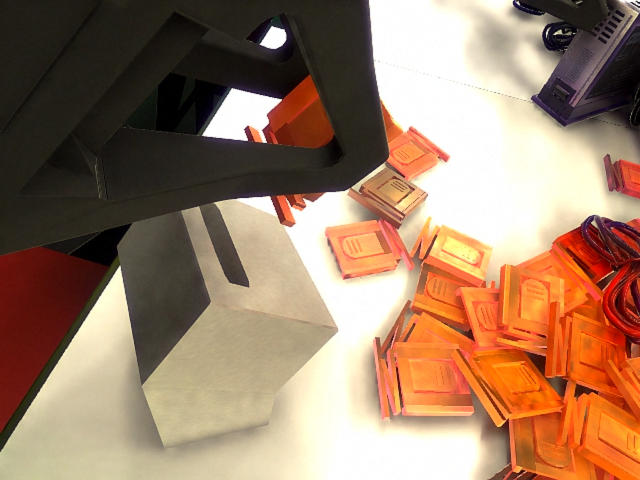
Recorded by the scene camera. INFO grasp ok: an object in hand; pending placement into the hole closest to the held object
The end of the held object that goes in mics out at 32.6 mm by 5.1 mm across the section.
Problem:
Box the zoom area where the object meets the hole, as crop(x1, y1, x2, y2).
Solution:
crop(70, 30, 370, 330)
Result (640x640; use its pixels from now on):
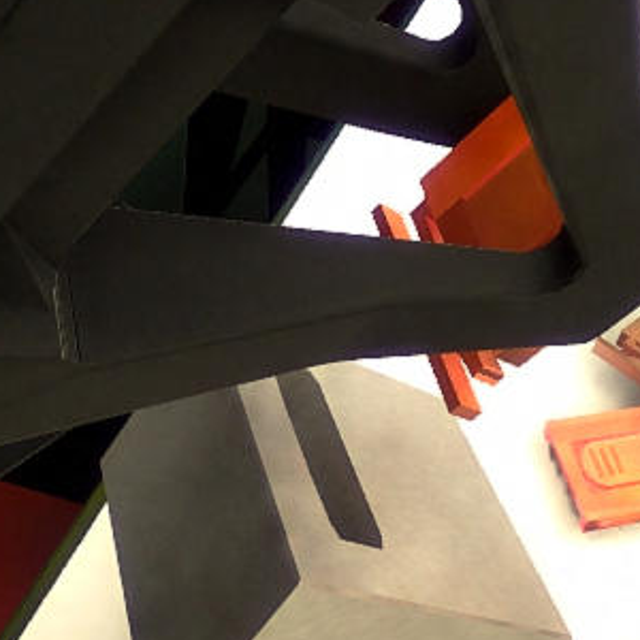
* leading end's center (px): x=418, y=311
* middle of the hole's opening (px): x=323, y=446
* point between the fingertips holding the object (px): x=581, y=201
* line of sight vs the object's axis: 66°

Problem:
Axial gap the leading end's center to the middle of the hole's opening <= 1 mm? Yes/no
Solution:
no
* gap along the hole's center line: 23 mm
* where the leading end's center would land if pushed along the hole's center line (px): x=314, y=444
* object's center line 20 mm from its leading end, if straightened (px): x=518, y=184
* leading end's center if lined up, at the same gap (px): x=427, y=315

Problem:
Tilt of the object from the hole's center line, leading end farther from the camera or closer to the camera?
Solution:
farther

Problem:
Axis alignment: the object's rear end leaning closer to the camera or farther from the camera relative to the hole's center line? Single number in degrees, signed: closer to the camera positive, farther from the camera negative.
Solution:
6

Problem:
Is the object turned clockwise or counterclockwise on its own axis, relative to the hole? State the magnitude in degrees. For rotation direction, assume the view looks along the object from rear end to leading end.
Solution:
counterclockwise, 8°

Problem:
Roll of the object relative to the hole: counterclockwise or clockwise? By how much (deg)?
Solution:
counterclockwise, 8°

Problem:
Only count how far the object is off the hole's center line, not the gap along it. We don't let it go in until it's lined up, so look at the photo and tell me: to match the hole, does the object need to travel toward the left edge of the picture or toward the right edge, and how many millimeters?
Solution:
Toward the right edge, 1 mm

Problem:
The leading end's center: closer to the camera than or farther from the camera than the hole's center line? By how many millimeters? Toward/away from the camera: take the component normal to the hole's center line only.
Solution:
closer, 1 mm

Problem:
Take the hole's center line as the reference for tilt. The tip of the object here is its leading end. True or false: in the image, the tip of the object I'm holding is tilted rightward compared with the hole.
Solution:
False

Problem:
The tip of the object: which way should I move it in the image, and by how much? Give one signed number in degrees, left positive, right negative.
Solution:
-10°
